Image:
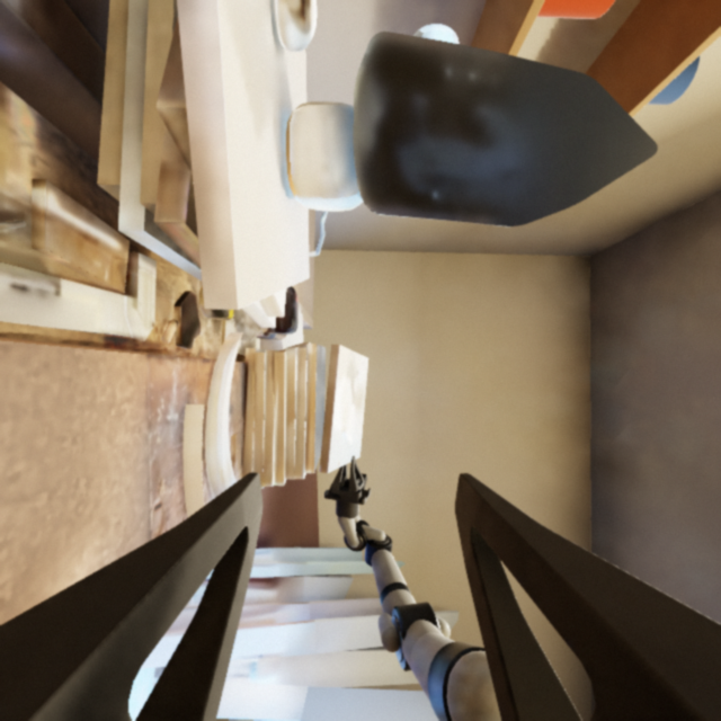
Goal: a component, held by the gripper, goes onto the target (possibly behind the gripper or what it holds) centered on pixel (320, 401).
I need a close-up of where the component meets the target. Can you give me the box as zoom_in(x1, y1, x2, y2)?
zoom_in(200, 290, 490, 580)
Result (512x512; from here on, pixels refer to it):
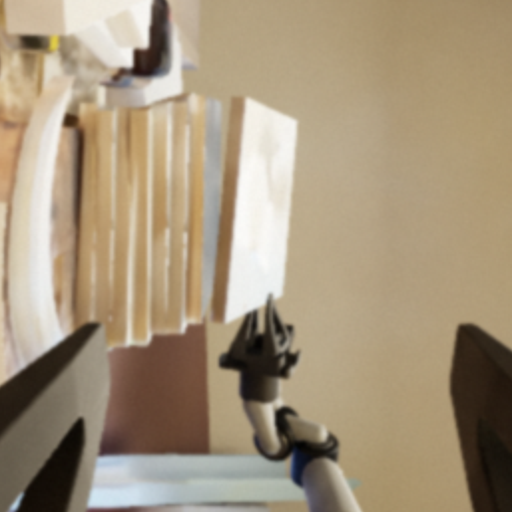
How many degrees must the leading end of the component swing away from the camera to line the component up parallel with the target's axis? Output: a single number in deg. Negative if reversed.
-16
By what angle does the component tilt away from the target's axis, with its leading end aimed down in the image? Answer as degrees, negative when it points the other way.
-4
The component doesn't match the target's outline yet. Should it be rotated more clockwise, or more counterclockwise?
It should be rotated more counterclockwise.
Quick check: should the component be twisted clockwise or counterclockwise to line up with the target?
counterclockwise
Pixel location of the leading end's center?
[253, 206]
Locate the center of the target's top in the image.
[212, 197]
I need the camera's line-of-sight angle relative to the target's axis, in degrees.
85 deg
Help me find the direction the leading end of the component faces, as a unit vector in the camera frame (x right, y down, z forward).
[-0.96, -0.06, 0.28]
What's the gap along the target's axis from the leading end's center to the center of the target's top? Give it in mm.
Hard to tell from this far: roughly 22 to 111 mm. A closer look would help.
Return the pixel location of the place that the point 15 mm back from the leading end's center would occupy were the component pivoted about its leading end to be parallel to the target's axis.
[264, 206]
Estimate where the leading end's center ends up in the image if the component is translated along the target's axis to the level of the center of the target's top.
[213, 206]
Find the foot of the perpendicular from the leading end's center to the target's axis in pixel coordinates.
[253, 198]
